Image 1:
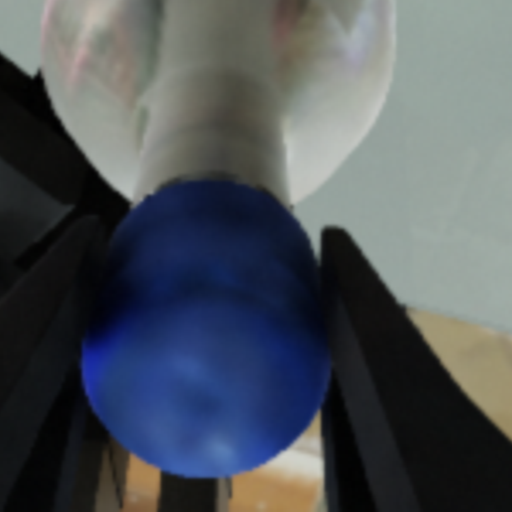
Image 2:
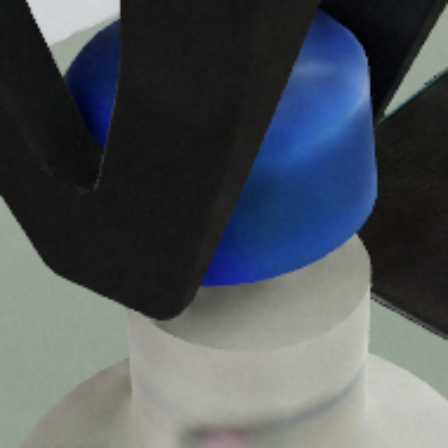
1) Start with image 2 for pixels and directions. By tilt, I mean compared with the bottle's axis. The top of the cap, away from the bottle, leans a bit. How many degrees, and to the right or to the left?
5° to the left

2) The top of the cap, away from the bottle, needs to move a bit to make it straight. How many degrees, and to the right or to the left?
5° to the right

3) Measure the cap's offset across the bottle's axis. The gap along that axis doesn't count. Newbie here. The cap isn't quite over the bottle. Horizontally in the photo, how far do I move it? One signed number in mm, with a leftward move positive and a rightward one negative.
-1.6 mm

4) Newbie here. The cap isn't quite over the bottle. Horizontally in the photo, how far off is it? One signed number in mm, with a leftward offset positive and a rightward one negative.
+1.6 mm

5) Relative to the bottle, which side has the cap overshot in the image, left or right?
Left

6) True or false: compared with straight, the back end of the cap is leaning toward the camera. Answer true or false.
false

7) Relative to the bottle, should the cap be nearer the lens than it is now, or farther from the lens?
Nearer
